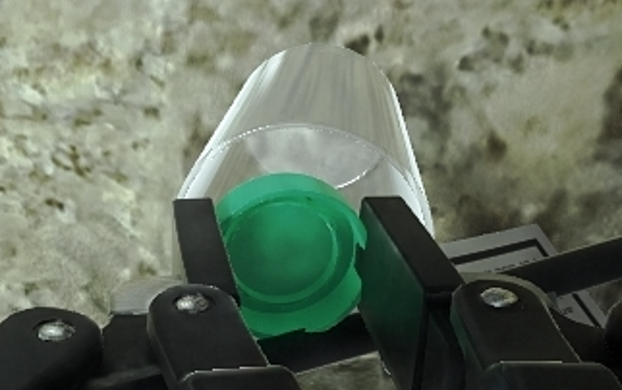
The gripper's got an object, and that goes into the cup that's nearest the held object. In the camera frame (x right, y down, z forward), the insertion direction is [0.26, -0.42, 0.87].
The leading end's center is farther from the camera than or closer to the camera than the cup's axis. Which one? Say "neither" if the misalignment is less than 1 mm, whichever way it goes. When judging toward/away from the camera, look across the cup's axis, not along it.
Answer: Closer
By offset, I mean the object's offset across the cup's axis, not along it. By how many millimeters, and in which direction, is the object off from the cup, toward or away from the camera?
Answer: 7.2 mm toward the camera
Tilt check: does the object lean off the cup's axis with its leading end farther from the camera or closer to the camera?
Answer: Farther
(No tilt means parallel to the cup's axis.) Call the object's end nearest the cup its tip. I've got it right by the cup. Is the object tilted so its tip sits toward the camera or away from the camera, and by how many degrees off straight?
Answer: Tip away from the camera, 4°
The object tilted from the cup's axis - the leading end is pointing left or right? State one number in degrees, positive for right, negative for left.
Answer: -14
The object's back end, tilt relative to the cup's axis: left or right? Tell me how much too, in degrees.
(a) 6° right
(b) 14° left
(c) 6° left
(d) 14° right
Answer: d
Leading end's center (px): (279, 246)
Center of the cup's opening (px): (297, 243)
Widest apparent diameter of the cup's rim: 249 px
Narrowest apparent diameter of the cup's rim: 217 px
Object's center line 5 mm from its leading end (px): (283, 257)
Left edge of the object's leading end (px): (199, 240)
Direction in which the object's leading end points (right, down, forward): [0.01, -0.38, 0.92]
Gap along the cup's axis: 0.0163 m
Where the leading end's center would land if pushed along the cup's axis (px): (286, 209)
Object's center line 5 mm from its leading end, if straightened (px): (276, 258)
